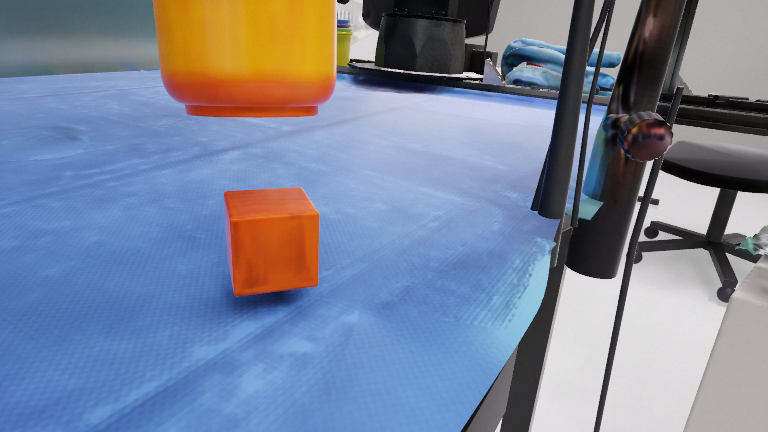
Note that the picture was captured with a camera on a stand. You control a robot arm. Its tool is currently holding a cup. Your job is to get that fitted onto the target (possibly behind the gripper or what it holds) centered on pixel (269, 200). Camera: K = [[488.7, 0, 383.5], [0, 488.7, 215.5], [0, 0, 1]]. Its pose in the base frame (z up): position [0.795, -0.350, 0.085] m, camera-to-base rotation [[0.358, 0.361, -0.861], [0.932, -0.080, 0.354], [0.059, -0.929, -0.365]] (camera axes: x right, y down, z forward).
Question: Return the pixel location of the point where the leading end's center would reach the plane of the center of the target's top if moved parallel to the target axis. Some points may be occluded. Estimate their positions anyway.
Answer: (257, 192)
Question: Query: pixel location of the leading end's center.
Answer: (254, 114)
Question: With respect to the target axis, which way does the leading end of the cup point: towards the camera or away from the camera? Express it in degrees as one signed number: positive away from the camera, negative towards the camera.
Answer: -8
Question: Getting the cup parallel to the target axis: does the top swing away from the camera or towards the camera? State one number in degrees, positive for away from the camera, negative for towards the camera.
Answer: -8
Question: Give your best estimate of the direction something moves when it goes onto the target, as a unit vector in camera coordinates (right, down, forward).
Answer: [-0.06, 0.93, 0.36]
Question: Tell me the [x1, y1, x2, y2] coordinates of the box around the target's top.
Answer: [222, 185, 320, 219]
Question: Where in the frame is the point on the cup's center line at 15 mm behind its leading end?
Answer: (251, 62)
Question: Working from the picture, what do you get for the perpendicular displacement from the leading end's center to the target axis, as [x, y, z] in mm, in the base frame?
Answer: [8.5, 2.6, 0.0]
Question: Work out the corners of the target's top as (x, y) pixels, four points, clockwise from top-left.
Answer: (222, 190), (302, 185), (320, 212), (229, 219)
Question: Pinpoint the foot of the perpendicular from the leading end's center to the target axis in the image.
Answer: (267, 119)
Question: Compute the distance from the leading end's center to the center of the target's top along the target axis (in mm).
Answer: 24.8 mm
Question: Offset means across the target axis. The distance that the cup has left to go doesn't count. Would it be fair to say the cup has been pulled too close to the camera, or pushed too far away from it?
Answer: pushed
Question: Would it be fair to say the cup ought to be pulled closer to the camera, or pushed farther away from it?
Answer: pulled
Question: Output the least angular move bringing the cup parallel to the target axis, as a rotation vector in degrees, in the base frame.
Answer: [0, 8, 0]
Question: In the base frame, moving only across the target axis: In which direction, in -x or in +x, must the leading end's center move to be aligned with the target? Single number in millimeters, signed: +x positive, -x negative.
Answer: 8.5
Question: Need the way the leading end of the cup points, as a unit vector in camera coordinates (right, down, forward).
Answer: [-0.02, 0.97, 0.24]
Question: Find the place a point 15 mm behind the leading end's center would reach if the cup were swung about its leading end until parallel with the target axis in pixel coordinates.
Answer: (252, 62)
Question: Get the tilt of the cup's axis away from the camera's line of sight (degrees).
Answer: 87°
